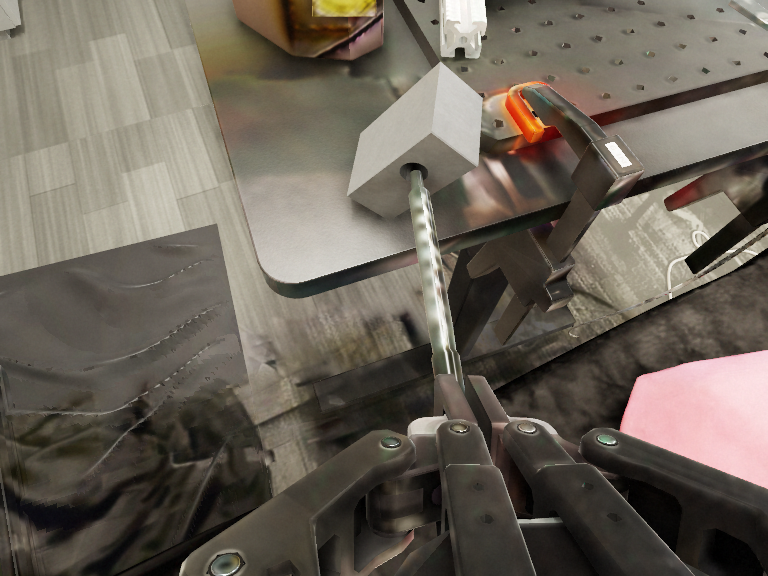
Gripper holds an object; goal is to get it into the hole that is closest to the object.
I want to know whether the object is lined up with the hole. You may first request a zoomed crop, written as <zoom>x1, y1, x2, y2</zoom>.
<zoom>370, 140, 470, 240</zoom>
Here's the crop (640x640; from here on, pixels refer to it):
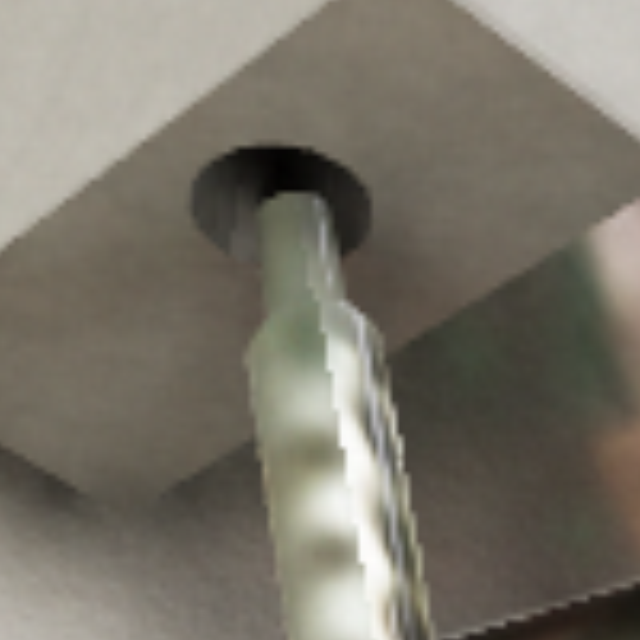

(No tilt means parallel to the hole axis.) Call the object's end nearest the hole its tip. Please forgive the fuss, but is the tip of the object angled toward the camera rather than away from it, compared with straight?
No

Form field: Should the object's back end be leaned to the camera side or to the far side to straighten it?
The back end should be leaned 3° to the far side.
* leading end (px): (291, 218)
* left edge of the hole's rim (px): (188, 196)
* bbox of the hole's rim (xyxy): [188, 144, 373, 269]
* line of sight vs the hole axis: 49 degrees
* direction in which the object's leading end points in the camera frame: [-0.09, -0.87, 0.48]

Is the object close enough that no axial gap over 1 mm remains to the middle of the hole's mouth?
yes
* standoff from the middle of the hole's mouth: 0.9 mm
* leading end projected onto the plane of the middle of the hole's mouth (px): (293, 209)
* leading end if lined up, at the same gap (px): (279, 217)
